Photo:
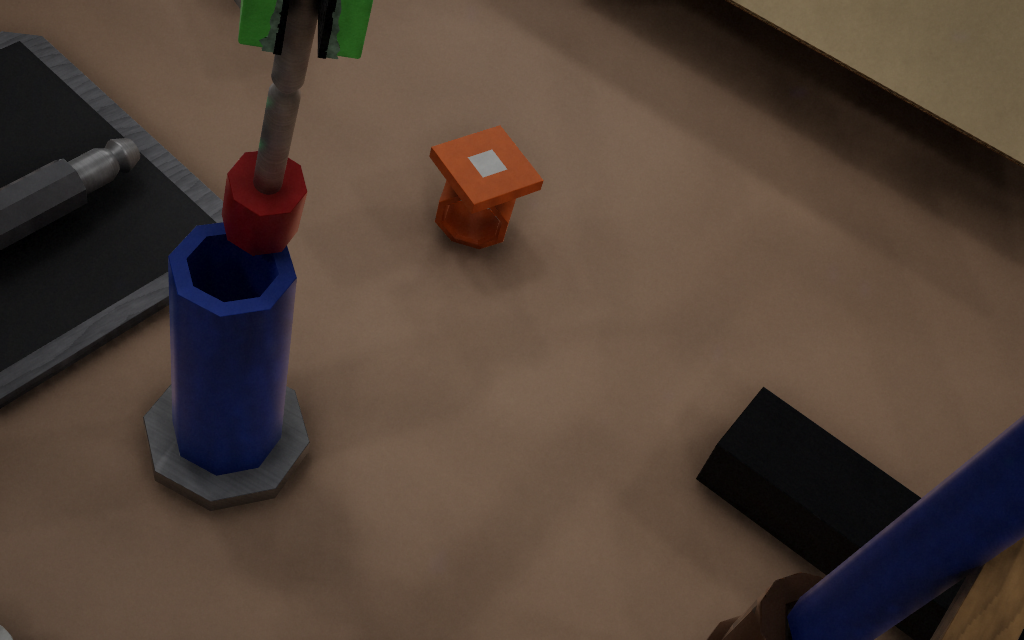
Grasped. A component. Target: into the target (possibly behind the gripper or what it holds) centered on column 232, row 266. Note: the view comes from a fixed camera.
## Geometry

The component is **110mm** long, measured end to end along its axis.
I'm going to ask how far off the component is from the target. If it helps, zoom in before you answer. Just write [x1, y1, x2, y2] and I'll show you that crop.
[50, 0, 450, 400]
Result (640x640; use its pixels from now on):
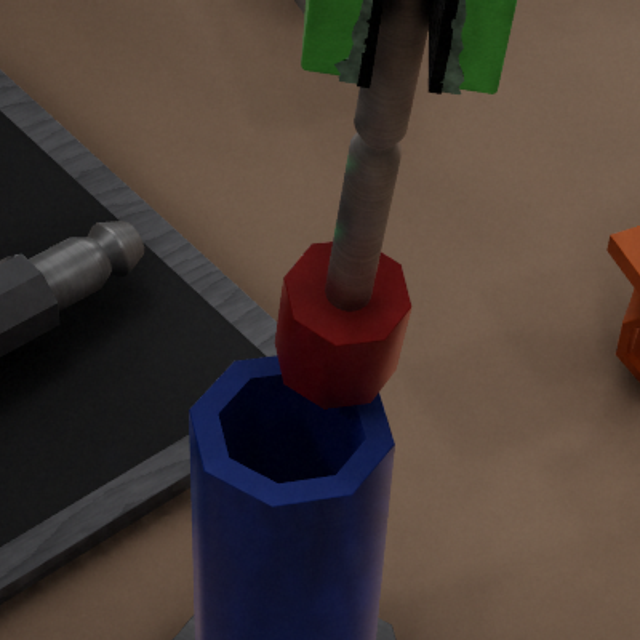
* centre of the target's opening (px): [292, 426]
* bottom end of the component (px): [335, 357]
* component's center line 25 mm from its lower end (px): [350, 277]
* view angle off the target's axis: 39 deg
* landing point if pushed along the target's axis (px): [334, 377]
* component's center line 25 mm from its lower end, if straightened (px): [341, 248]

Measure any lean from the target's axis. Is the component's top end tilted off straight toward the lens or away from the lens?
Toward the lens, 12 degrees.

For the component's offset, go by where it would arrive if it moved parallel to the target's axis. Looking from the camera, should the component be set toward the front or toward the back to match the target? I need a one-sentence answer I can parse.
It should be set toward the front.

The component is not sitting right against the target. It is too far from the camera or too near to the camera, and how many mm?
Too far from the camera, by 10.6 mm.

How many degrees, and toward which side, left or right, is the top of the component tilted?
3 degrees, right

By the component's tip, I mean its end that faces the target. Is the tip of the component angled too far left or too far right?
Too far left

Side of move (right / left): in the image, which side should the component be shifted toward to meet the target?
Left

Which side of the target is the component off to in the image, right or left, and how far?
Right, 6.2 mm
